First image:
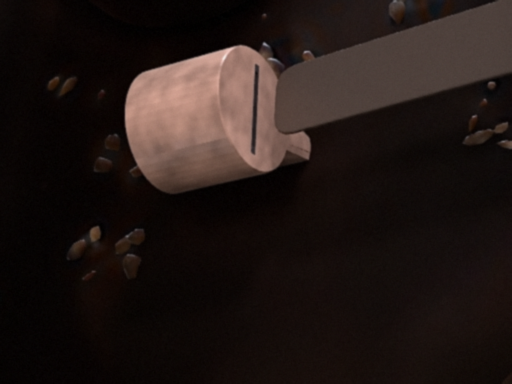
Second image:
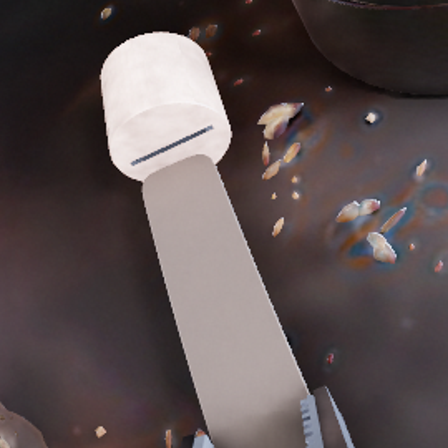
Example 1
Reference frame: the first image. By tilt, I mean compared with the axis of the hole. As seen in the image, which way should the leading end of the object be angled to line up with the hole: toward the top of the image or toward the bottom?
top

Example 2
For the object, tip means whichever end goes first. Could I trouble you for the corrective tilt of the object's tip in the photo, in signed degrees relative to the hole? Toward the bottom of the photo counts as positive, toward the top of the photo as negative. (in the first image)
-2°

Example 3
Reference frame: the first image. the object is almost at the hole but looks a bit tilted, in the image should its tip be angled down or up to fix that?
its tip should be angled up.

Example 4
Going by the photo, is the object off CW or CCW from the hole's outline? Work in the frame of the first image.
It's off 6° CW.

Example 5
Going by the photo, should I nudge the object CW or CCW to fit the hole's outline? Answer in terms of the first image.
Nudge it 6° CCW.

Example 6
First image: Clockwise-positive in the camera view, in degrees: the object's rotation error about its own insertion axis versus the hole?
6°

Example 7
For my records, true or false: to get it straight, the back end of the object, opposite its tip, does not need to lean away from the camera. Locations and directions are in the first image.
True

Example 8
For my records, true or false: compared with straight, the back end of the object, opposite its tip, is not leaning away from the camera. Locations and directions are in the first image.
False
